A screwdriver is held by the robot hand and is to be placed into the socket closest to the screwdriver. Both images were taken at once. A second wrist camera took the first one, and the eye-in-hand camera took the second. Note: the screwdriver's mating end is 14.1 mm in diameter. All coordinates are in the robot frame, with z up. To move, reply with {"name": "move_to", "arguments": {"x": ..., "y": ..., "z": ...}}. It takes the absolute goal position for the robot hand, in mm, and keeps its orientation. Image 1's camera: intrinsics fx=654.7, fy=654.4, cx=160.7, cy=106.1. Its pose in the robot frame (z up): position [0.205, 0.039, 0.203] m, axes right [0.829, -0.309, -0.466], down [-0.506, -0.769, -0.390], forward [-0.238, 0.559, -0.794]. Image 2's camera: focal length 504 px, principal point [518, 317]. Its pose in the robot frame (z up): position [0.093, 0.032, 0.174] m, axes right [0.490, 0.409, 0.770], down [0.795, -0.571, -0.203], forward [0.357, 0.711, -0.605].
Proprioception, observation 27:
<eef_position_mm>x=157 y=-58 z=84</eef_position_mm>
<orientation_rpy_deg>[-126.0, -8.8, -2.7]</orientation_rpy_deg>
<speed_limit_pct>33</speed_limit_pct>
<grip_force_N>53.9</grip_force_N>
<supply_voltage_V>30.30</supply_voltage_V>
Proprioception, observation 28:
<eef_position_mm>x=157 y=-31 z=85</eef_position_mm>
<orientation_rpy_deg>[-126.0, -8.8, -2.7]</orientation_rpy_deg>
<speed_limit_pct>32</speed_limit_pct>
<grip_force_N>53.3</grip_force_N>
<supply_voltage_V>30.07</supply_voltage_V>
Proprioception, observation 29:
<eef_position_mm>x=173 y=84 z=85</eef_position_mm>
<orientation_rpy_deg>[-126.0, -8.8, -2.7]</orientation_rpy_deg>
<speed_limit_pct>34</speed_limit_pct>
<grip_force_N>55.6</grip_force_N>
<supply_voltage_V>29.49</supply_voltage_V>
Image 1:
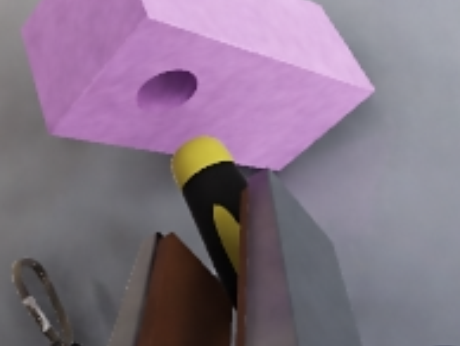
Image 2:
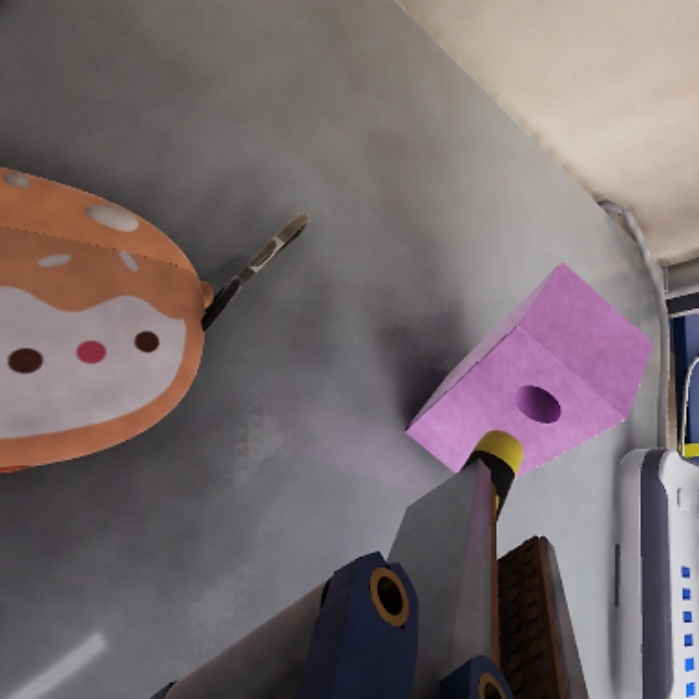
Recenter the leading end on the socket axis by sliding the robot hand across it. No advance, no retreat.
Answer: {"name": "move_to", "arguments": {"x": 174, "y": 84, "z": 89}}

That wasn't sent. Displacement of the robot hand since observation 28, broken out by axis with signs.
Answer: x=16 y=115 z=0

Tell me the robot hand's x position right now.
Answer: 173 mm

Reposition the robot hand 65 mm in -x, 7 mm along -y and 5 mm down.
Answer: {"name": "move_to", "arguments": {"x": 108, "y": 77, "z": 80}}

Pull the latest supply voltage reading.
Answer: 29.49 V
